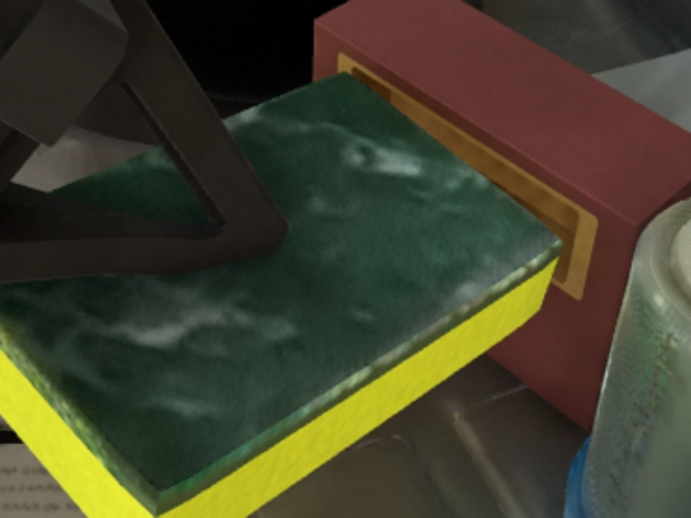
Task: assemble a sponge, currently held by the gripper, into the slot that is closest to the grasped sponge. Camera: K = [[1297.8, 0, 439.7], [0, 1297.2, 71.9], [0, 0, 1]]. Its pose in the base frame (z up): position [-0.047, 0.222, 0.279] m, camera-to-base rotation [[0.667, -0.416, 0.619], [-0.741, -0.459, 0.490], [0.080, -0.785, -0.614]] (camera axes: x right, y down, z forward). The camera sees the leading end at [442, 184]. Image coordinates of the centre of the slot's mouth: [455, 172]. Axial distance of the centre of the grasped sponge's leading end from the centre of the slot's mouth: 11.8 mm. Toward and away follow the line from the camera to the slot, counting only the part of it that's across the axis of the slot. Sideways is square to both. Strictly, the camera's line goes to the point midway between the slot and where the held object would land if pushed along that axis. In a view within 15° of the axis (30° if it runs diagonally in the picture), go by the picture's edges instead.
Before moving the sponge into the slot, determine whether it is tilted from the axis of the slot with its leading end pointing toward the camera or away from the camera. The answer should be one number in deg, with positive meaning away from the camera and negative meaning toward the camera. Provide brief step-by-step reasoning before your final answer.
If it were straight, the sponge would be seen about 54° from end-on
It's seen about 50° from end-on
Its back end leans 54 - 50 = 4° toward the camera, so its leading end points away from the camera
=> 4
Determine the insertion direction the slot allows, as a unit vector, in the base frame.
[1.00, 0.00, 0.00]
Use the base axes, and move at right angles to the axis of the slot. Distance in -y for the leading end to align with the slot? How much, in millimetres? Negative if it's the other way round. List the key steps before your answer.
Move down in the image ≈ -0.7 mm, along [0.00, -0.83, -0.55]
Move away from the camera ≈ 8.6 mm, along [0.00, 0.55, -0.83]
y: -0.7 × -0.83 + 8.6 × 0.55 = 5.3 mm
=> -5.3
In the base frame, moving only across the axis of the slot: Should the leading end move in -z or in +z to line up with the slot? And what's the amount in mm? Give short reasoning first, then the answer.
Move down in the image ≈ -0.7 mm, along [0.00, -0.83, -0.55]
Move away from the camera ≈ 8.6 mm, along [0.00, 0.55, -0.83]
z: -0.7 × -0.55 + 8.6 × -0.83 = -6.8 mm
=> 6.8 mm -z
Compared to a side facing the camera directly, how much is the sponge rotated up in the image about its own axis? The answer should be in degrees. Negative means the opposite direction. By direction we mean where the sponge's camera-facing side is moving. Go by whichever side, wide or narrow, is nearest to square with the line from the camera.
34
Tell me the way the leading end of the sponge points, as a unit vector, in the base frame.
[0.99, -0.03, -0.12]
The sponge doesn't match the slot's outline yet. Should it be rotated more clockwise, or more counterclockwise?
It should be rotated more counterclockwise.
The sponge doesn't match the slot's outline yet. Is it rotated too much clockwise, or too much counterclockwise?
It's rotated too much clockwise.
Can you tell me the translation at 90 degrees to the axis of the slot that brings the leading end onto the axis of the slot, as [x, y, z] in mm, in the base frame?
[0.0, 5.3, -6.7]
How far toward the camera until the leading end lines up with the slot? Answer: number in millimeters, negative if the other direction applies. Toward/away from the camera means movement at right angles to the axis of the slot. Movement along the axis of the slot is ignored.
-8.6
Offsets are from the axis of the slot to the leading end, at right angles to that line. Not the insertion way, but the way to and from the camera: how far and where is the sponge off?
8.6 mm too close to the camera
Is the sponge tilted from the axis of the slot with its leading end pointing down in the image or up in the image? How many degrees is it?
5 degrees down
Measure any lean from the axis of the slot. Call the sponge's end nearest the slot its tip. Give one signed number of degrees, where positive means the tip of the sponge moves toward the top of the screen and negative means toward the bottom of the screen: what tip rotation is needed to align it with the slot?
5
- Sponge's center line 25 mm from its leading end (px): [369, 224]
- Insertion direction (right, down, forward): [0.67, -0.42, 0.62]
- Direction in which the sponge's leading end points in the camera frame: [0.68, -0.30, 0.67]
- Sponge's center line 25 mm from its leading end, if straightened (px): [370, 235]
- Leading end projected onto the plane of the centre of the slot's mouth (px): [473, 162]
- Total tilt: 7 degrees
